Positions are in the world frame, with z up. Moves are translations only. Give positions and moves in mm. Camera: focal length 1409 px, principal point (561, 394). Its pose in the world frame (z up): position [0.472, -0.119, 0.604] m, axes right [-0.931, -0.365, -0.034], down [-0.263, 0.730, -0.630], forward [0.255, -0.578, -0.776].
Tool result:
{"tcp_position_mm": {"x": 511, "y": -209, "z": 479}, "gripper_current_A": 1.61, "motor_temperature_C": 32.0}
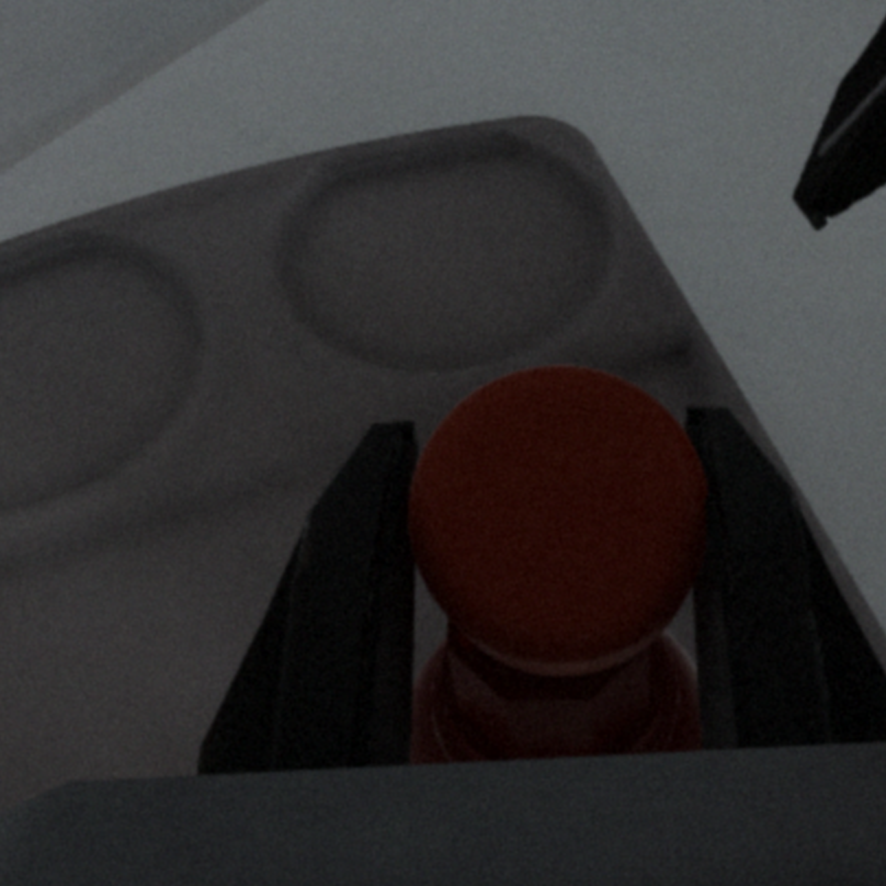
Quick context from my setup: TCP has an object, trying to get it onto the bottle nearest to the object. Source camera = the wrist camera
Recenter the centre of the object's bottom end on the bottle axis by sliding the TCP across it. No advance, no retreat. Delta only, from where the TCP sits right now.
{"x": 1, "y": 4, "z": 0}
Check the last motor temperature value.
32.0 C
